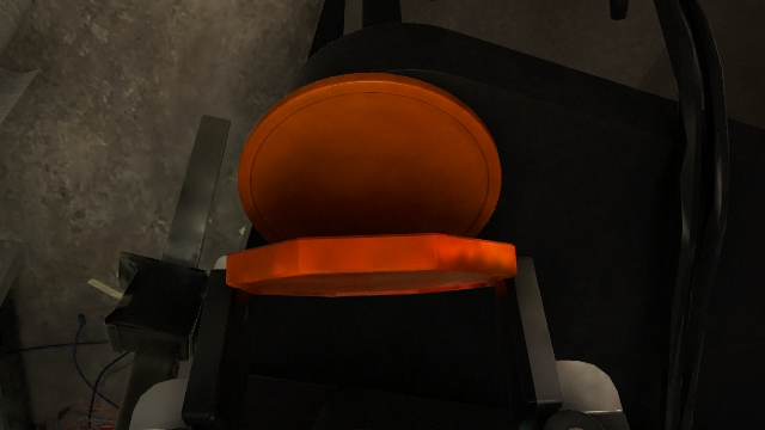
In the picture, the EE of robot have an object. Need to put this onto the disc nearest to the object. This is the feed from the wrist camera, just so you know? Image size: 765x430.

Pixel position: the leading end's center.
(372, 256)
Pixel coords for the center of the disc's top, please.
(369, 193)
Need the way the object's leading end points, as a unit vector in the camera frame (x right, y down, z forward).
[-0.03, -0.98, 0.19]
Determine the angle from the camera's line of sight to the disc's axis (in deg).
43
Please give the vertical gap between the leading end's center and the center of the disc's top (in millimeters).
17.4
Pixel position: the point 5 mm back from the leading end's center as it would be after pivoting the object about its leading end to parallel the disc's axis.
(373, 272)
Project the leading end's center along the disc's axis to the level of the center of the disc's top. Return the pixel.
(371, 205)
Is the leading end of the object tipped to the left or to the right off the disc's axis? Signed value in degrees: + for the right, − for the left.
-1
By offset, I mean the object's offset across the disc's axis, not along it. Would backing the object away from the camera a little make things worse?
Yes
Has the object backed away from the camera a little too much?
Yes
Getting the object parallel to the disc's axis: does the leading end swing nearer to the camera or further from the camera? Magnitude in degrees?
34° further
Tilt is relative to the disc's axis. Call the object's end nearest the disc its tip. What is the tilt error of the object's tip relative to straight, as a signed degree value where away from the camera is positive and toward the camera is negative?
-34°
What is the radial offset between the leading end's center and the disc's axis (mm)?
4.3
